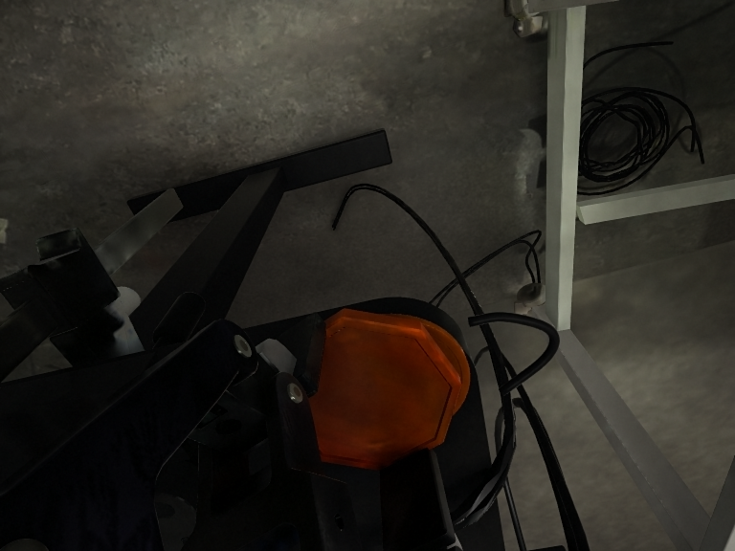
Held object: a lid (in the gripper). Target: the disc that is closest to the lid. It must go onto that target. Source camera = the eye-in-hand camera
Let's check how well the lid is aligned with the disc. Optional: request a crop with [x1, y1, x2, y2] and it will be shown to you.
[200, 180, 570, 550]
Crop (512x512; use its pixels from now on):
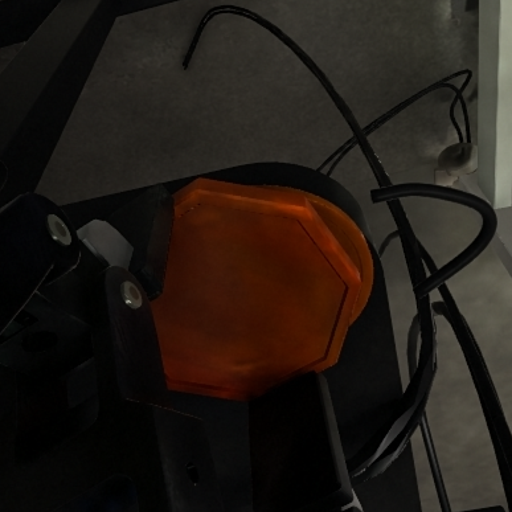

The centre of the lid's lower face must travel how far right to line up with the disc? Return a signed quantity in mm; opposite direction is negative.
7.5

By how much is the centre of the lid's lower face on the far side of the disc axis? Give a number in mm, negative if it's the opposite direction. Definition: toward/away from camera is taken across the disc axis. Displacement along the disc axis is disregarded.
-8.0

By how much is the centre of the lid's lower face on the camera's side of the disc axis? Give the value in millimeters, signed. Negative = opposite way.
8.0

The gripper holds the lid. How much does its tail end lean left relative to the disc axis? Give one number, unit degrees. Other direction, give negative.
3

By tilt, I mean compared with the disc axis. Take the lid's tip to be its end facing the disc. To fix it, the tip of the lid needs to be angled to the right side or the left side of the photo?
It needs to be angled to the left side.

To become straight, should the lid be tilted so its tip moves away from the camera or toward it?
It should be tilted so its tip moves toward the camera.

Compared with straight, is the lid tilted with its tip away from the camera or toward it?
It's tilted with its tip away from the camera.

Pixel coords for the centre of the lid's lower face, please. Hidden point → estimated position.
(229,289)

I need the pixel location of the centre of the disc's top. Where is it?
(257,286)

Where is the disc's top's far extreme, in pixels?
(260,363)

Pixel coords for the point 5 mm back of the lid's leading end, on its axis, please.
(229,301)

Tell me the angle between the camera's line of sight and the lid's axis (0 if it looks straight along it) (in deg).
38°

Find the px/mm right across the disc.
3.5

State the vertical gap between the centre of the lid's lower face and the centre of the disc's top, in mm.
8.4 mm

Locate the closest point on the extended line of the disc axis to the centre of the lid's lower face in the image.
(259,309)

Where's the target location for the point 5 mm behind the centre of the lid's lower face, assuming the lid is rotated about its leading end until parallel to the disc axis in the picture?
(230,303)

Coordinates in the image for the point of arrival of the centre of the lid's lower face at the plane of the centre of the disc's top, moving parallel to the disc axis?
(229,267)
